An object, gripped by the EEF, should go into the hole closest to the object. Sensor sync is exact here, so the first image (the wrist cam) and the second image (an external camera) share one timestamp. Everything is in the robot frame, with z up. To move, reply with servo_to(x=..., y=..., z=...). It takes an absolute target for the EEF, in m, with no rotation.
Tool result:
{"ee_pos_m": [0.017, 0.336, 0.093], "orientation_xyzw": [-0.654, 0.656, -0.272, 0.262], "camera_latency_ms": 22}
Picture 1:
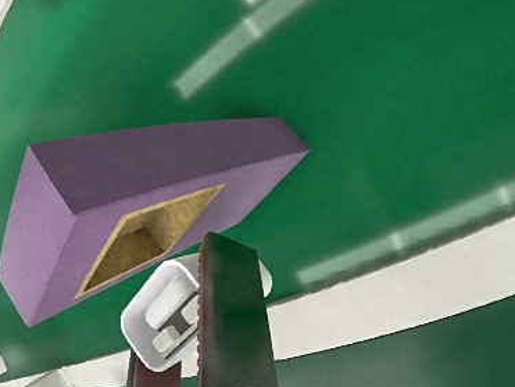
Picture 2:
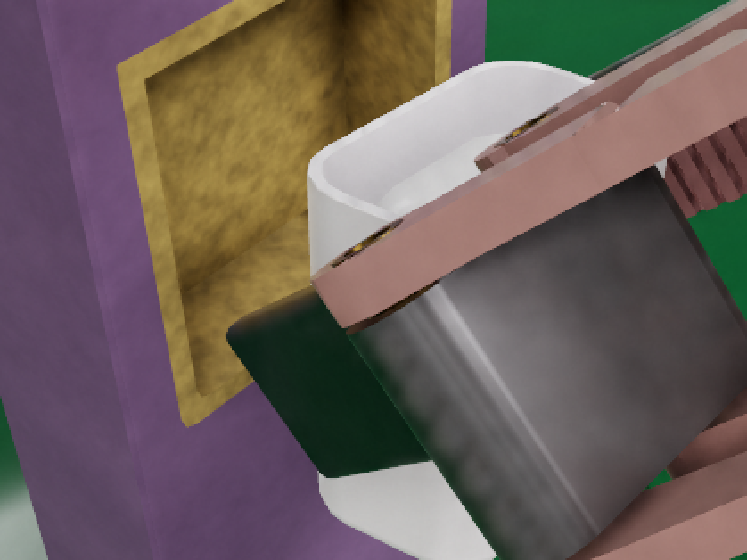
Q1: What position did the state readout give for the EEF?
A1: [0.017, 0.336, 0.093]
